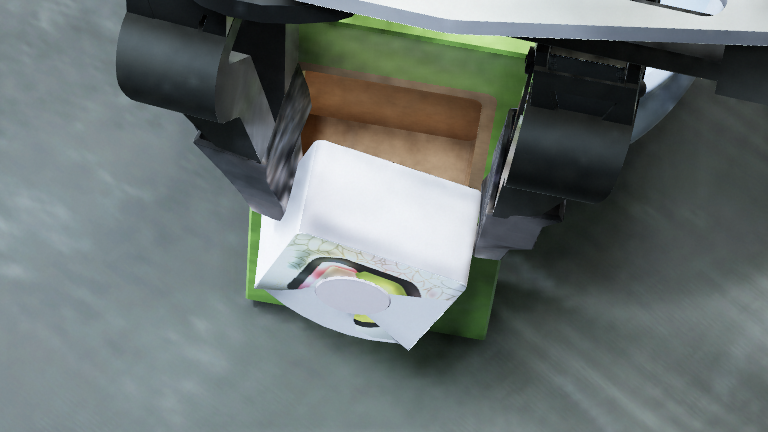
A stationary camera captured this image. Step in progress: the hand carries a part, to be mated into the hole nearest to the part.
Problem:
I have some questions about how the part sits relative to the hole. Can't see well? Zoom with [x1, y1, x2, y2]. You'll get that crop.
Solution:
[270, 40, 600, 370]
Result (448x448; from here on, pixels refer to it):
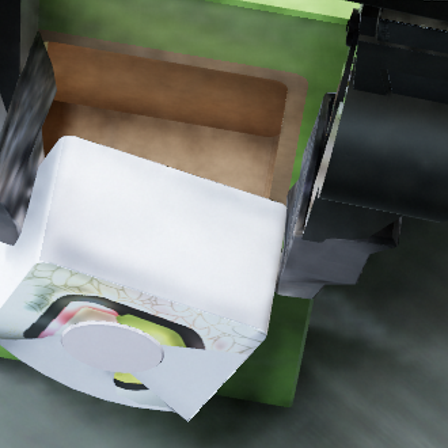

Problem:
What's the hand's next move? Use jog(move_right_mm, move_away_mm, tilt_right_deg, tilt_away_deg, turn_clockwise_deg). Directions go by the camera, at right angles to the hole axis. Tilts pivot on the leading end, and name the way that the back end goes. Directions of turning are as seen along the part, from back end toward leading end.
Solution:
jog(0.2, -0.2, 0, 0, -16)

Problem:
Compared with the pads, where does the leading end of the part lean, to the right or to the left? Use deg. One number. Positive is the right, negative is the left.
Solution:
-5

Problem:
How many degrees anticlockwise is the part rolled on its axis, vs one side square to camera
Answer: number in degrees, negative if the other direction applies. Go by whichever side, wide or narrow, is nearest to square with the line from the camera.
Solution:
-14

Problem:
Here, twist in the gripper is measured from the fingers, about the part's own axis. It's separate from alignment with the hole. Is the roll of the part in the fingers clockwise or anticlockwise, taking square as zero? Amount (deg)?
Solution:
Clockwise, 19 degrees
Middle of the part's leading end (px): (136, 220)
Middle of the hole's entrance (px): (155, 127)
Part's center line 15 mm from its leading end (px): (120, 305)
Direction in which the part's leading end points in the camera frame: [0.16, -0.87, 0.47]
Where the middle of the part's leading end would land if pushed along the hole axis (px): (154, 127)
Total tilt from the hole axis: 0 degrees
